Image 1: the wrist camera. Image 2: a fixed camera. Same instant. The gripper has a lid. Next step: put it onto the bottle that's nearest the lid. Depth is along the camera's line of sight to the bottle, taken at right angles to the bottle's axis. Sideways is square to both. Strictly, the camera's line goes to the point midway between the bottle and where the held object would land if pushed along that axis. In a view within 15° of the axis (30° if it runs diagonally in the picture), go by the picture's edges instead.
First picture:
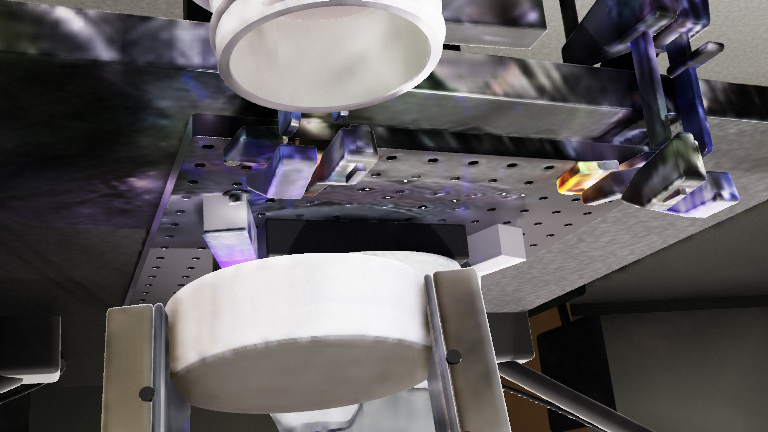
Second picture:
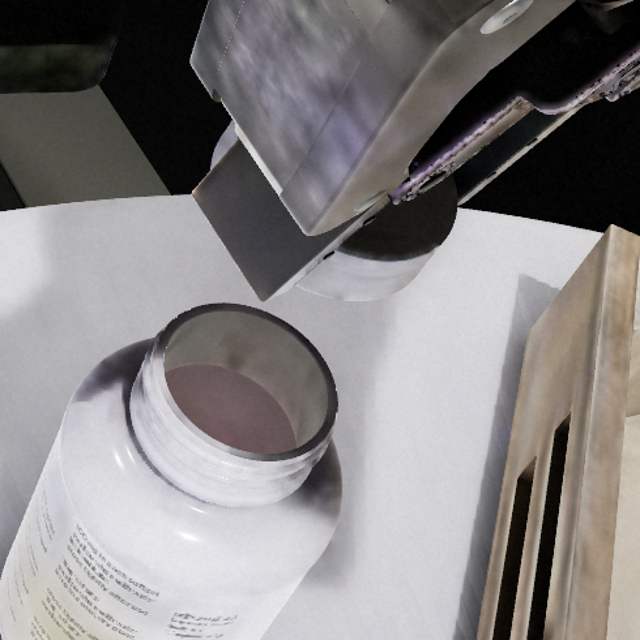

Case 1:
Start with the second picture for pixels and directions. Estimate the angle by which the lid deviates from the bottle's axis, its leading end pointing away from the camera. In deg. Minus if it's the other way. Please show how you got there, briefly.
If it were straight, the lid would be seen about 49° from end-on
It's seen about 46° from end-on
Its rear end leans 49 - 46 = 3° towards the camera, so its leading end points away from the camera
Final answer: 3

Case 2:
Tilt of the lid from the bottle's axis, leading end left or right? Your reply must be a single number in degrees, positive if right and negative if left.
-6

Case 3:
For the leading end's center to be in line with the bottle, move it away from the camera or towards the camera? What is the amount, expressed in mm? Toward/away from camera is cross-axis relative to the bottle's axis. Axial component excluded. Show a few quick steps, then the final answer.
The second picture: leading end at x=320, y=201, bottle at x=247, y=378
The first picture: leading end at x=301, y=306, bottle at x=331, y=63
Let g be the gap along the axis, d the offset away from the second picture's camera, and s the offset to the right in the second picture
s ≈ -3.2 mm
In the second picture it looks 31.9 mm out along the axis: 0.66 g + 0.75 d + 0.01 s = 31.9
In the first picture it looks -8.3 mm across the axis (right is positive): -0.91 d - 0.42 s = -8.3
Solving: g = 36.3 mm, d = 10.6 mm
Final answer: 10.6 mm towards
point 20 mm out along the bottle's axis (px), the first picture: x=343, y=181
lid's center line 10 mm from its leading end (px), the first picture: x=306, y=371
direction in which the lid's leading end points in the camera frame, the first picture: [-0.12, -0.89, 0.43]
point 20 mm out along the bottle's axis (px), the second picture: x=284, y=310
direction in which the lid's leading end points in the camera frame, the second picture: [-0.32, 0.62, 0.72]
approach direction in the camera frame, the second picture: [-0.25, 0.70, 0.67]
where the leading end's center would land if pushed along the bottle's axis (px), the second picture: x=251, y=332
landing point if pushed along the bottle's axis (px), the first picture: x=283, y=90
